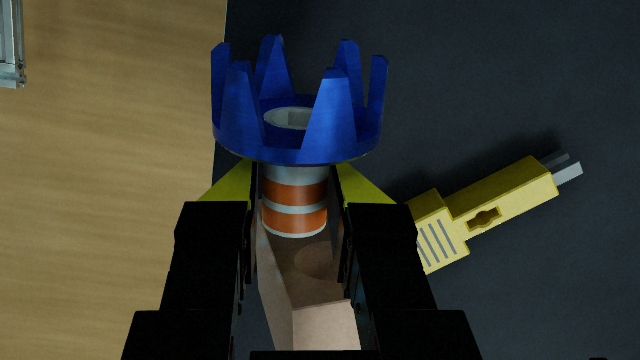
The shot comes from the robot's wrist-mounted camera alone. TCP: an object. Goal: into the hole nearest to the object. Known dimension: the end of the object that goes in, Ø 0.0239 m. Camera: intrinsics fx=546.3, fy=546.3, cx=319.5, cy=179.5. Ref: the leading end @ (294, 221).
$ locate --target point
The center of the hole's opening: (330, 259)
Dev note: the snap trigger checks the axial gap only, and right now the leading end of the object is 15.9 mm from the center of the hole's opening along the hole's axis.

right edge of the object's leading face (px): (326, 222)
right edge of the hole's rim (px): (367, 259)
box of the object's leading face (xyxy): [262, 206, 325, 238]
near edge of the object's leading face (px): (293, 238)
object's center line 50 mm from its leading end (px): (298, 92)
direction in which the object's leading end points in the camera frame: [-0.05, 0.90, 0.43]
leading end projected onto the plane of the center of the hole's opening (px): (295, 257)
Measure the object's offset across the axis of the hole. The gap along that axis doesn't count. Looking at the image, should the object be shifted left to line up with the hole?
No
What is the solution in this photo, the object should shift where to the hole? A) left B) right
B
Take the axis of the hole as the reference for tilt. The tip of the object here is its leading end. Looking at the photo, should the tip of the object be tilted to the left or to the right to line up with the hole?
To the right.
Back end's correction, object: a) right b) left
b
